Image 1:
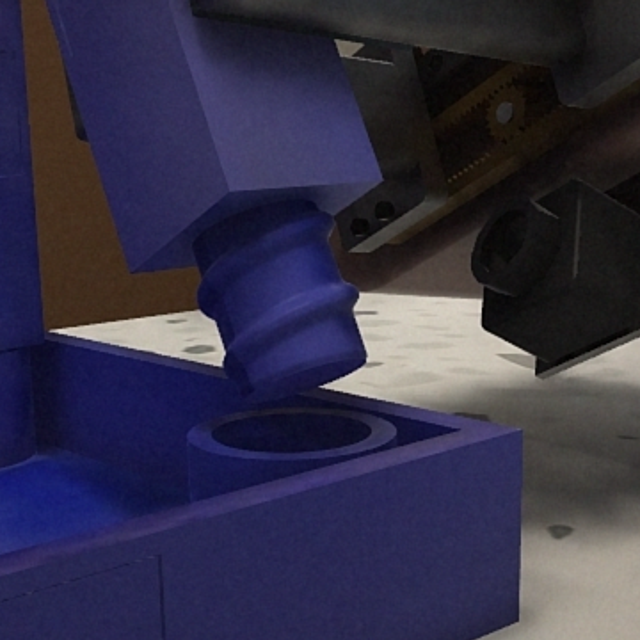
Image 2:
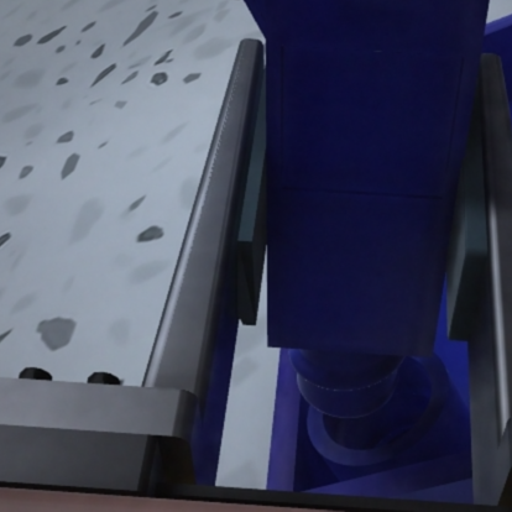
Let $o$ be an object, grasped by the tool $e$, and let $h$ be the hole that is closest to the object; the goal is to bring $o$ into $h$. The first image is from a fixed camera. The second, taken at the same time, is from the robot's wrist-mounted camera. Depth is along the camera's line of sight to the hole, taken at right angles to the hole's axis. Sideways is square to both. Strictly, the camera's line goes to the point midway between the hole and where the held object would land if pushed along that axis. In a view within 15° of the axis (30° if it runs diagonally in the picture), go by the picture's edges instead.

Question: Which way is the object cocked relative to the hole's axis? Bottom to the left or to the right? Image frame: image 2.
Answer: Left
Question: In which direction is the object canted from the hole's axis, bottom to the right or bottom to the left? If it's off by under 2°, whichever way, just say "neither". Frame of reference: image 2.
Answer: Left
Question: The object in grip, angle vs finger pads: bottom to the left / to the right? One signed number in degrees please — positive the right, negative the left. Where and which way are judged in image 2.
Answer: 0
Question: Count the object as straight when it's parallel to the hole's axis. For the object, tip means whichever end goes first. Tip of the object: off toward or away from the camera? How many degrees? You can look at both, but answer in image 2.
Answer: Away, 14°
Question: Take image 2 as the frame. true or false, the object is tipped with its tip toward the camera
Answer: false
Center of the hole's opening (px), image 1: (291, 431)
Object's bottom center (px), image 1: (305, 381)
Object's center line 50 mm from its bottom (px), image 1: (208, 86)
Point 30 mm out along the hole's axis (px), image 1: (286, 238)
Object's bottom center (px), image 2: (346, 380)
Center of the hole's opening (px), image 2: (376, 400)
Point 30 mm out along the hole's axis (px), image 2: (315, 307)
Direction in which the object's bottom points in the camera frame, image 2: [-0.03, 0.74, 0.67]
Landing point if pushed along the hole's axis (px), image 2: (362, 405)
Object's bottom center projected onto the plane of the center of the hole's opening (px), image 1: (306, 434)
